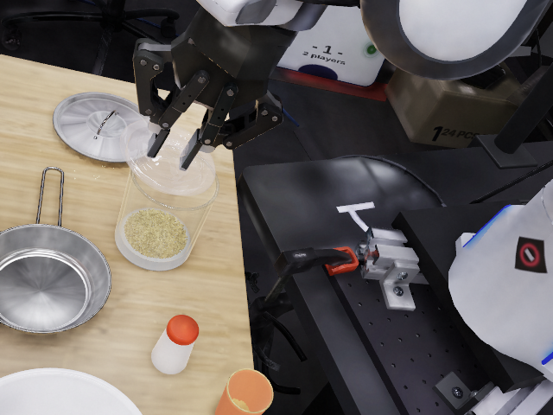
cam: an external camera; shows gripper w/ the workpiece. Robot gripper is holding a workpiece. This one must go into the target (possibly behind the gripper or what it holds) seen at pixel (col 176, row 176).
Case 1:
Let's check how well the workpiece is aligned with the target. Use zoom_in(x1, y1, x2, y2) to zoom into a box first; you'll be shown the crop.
zoom_in(70, 40, 300, 270)
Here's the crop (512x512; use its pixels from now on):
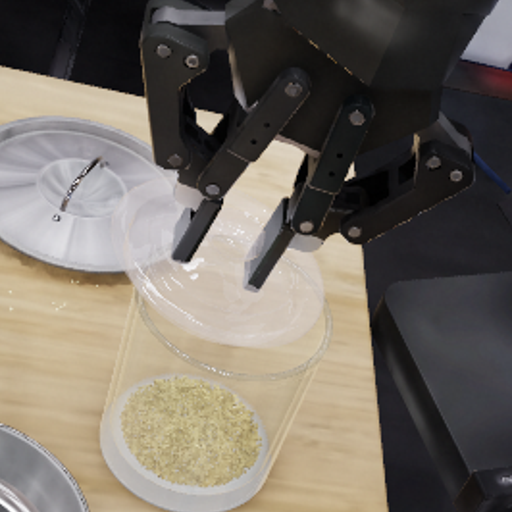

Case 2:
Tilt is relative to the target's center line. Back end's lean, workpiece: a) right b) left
a

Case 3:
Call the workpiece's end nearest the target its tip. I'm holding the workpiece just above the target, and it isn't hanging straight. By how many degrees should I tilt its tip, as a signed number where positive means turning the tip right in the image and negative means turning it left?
9°

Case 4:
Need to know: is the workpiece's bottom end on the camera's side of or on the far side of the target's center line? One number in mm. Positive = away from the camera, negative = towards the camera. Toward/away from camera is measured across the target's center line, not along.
-10

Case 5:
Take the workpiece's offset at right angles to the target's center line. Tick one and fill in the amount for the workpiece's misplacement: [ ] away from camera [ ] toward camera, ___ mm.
Toward camera, 10 mm

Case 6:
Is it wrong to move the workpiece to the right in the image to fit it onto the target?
No

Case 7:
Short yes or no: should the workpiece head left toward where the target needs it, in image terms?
No

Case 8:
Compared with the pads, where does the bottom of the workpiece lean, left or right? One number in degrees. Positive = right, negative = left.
0

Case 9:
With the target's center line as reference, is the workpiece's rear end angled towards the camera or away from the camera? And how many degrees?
2° away

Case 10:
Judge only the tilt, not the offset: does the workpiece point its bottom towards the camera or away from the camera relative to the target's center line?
Towards

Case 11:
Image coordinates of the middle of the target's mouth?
(236, 303)

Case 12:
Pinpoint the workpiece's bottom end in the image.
(210, 278)

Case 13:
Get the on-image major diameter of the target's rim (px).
189

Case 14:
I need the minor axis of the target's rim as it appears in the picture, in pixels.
125

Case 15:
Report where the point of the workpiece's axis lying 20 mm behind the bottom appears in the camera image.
(229, 245)

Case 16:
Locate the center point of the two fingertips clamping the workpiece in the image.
(216, 261)

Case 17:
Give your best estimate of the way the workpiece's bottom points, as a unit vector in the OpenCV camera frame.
[-0.49, 0.63, 0.60]

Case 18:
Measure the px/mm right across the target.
2.4

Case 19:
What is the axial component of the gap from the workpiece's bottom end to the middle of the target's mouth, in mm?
18

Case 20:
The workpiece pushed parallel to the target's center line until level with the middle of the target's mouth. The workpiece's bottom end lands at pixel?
(200, 308)

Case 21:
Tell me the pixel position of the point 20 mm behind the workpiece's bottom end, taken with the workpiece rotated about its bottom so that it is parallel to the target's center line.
(221, 243)
